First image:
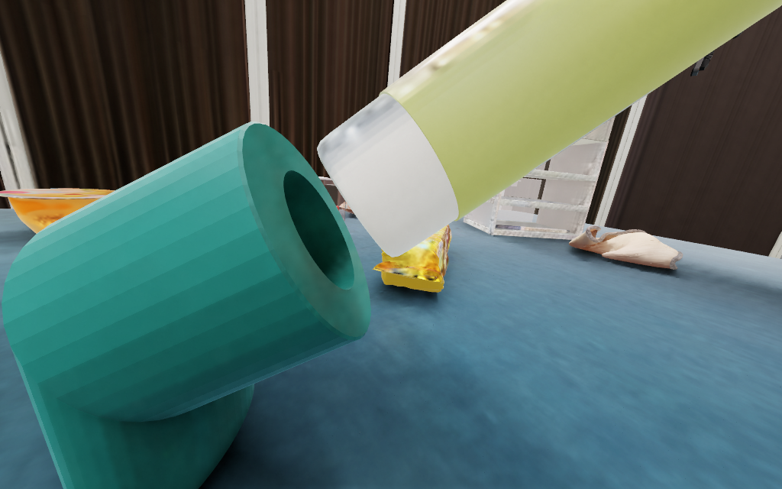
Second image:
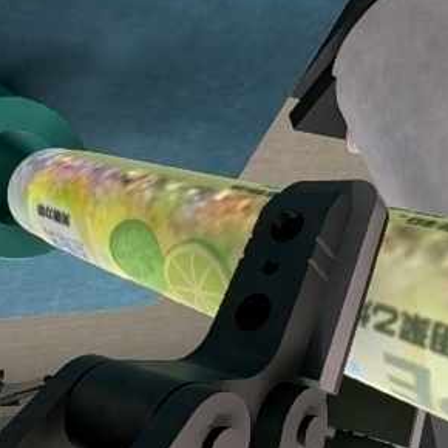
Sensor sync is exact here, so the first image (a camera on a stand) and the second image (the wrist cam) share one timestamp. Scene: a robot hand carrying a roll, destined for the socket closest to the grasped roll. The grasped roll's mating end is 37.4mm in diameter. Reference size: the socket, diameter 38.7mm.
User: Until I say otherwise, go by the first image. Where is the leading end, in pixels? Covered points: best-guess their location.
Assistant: [355, 205]
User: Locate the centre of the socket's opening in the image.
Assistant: [324, 231]
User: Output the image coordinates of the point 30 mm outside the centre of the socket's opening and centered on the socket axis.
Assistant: [415, 189]
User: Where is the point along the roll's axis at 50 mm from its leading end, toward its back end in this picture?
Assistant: [514, 96]
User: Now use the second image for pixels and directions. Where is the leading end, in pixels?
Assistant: [53, 192]
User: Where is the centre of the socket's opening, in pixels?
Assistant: [21, 178]
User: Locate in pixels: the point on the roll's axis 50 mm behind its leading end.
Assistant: [121, 213]
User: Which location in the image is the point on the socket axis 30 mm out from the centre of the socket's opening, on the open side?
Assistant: [65, 178]
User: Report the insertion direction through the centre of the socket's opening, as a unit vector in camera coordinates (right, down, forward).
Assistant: [-0.83, -0.06, 0.55]
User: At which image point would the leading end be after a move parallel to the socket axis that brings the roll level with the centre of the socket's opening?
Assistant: [35, 192]
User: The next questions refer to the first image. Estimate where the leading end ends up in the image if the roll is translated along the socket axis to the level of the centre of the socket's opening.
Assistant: [313, 225]
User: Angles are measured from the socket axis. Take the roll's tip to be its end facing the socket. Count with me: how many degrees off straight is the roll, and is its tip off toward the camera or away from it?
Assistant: 3 degrees, toward the camera.
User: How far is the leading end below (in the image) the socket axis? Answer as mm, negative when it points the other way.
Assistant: -2.9
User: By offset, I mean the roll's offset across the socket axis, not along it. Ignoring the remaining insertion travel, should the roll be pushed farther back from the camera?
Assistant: Yes.
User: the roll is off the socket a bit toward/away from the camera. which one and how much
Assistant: toward, 7.1 mm
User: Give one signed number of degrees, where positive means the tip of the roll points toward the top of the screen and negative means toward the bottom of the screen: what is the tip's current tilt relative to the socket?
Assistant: -9
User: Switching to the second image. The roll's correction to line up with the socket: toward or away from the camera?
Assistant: Toward
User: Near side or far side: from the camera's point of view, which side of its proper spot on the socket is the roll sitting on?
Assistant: Far side
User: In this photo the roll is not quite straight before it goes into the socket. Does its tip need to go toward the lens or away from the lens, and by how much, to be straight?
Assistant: Toward the lens, 6°
